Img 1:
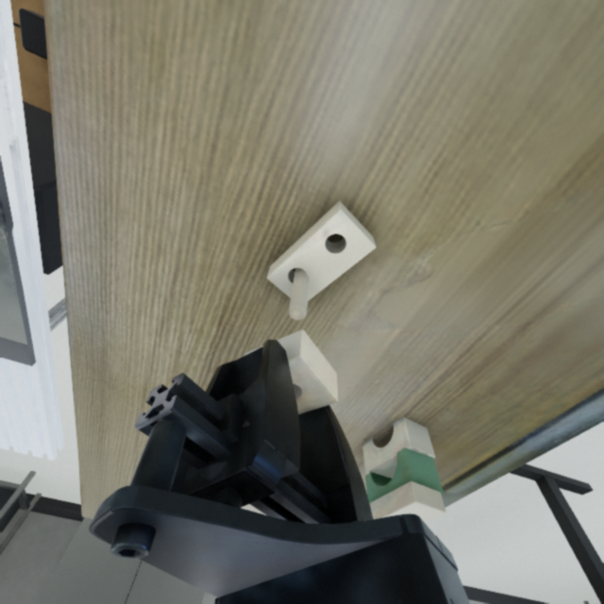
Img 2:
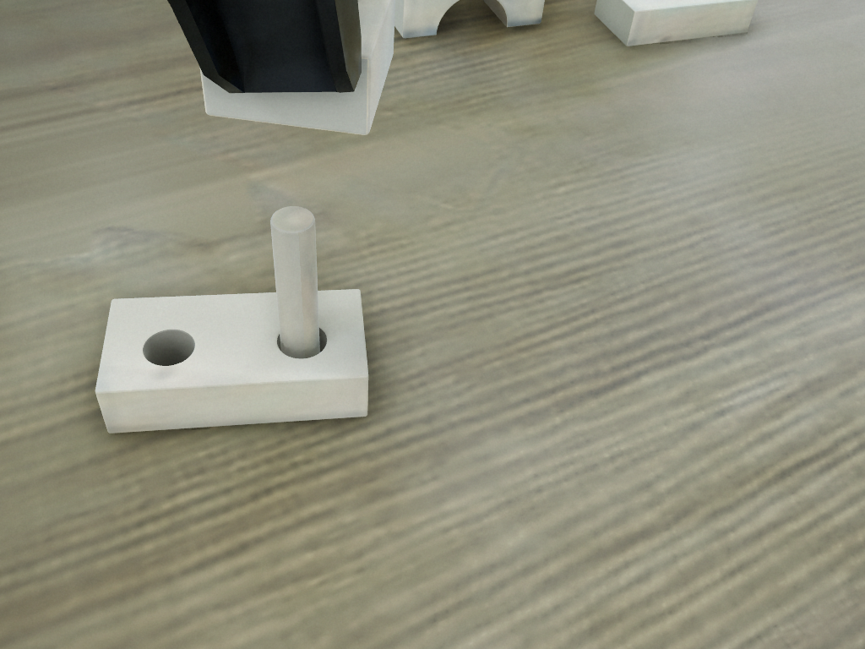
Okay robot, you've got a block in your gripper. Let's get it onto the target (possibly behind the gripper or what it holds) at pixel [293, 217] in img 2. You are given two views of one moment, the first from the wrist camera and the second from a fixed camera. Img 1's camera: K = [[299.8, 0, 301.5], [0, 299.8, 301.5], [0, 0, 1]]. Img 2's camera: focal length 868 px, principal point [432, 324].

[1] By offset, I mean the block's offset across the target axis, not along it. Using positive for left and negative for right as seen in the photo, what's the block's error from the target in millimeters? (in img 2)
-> -3.6 mm
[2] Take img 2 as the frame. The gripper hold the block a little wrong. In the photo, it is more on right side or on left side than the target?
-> Right side
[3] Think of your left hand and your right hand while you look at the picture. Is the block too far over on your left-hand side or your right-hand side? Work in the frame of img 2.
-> It's too far over on the right-hand side.
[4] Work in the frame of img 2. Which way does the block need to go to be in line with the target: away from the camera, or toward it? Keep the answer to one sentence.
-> It needs to go toward the camera.
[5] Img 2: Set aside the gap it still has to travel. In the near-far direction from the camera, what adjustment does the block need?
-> Move it nearer the camera.
